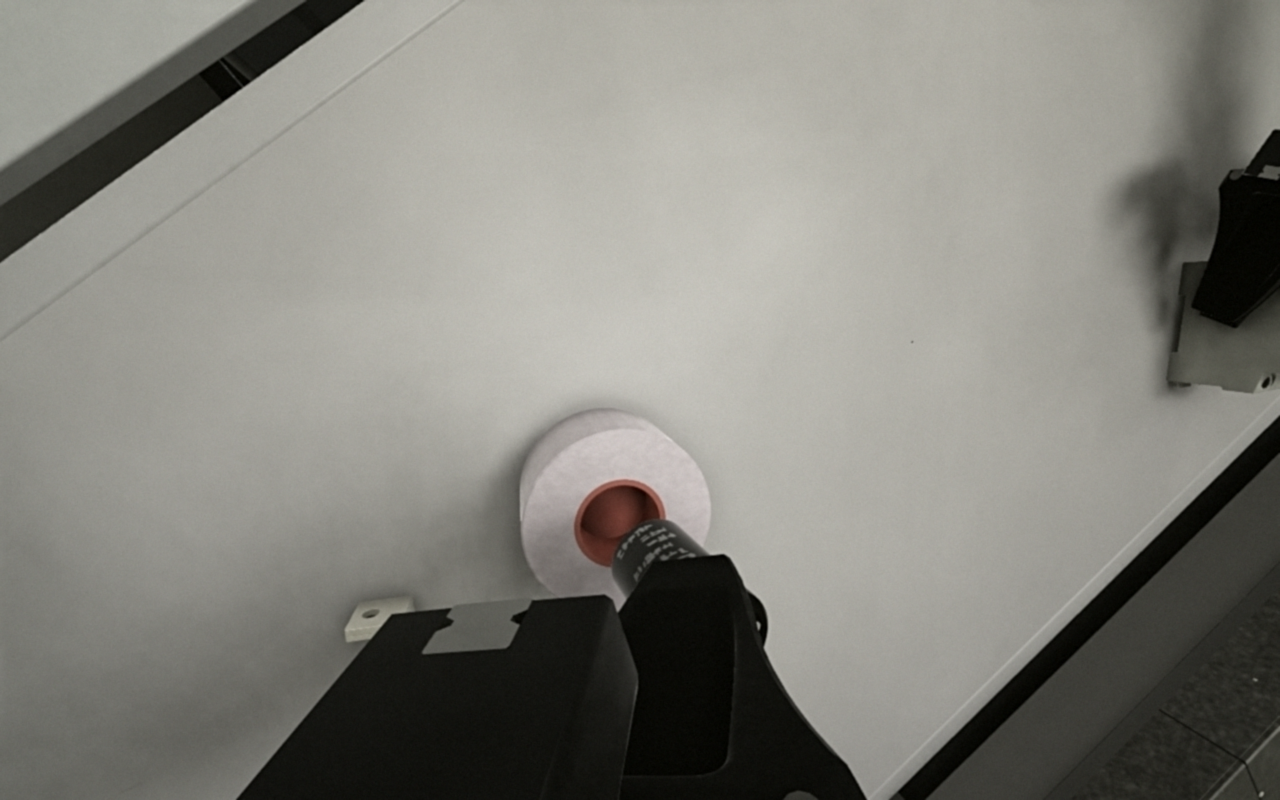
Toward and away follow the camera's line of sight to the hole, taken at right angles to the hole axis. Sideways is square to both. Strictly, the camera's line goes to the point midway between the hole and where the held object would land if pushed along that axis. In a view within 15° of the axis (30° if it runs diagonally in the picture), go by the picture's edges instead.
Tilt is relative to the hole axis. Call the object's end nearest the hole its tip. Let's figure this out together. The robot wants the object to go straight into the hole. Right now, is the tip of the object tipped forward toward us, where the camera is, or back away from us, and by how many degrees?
Forward toward us, 5 degrees.

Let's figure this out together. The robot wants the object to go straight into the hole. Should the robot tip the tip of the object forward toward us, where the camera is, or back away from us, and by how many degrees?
Back away from us, 5 degrees.

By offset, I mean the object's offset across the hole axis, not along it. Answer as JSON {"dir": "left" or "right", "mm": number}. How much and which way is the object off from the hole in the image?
{"dir": "right", "mm": 3.7}

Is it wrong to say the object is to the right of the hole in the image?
No

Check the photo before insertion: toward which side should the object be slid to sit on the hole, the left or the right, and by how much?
The left, 3.7 mm

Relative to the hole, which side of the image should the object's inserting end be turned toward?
Right

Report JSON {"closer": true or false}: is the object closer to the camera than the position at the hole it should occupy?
{"closer": true}

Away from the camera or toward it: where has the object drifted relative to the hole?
Toward it
